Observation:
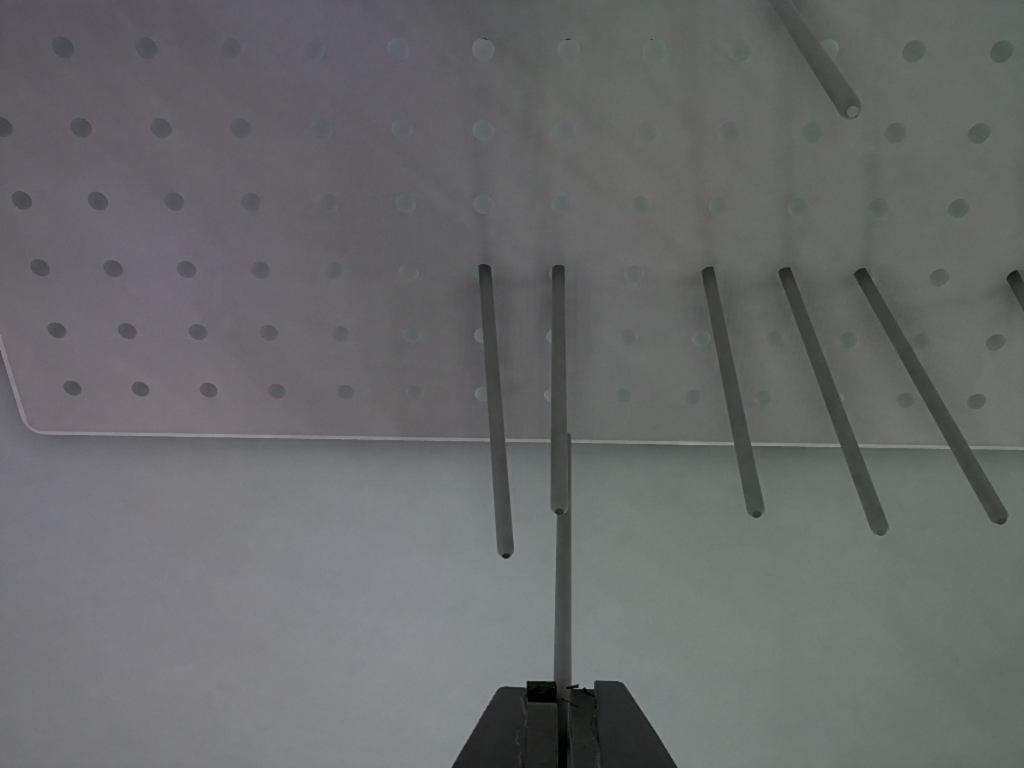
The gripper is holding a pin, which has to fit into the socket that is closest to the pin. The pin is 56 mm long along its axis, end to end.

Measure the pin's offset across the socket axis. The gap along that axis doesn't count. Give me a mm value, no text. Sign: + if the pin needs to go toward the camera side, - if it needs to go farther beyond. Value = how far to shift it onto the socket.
-2
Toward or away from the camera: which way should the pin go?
Away from the camera
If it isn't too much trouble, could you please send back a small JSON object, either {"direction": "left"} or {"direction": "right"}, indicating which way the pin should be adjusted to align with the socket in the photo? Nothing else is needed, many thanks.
{"direction": "left"}
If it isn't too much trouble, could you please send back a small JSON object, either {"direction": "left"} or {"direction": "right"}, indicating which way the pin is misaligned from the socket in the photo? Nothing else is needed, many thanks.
{"direction": "right"}
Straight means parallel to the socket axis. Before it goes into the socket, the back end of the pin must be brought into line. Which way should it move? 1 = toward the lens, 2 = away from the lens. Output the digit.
2
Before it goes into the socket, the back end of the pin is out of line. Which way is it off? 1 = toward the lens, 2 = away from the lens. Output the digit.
1
